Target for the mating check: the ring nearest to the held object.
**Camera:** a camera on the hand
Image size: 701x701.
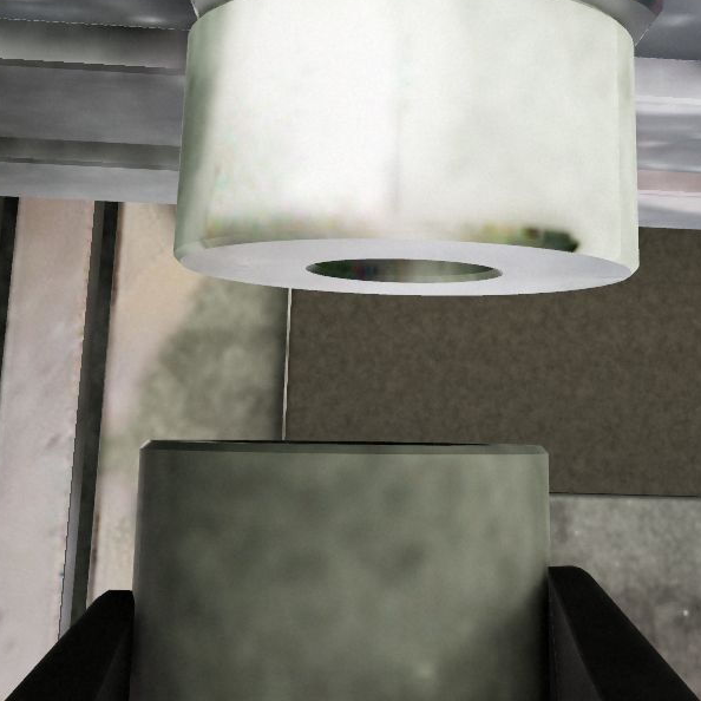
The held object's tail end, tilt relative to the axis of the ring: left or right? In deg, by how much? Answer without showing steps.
Right, 1°
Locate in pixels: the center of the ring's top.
[403, 272]
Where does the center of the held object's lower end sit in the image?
[344, 442]
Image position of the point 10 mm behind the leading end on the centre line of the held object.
[342, 568]
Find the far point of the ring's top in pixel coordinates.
[399, 295]
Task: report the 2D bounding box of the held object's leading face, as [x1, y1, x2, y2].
[141, 439, 546, 446]
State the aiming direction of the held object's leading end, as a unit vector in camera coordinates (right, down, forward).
[0.01, -0.97, 0.25]
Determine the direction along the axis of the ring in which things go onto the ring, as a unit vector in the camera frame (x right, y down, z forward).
[0.03, -0.97, 0.25]
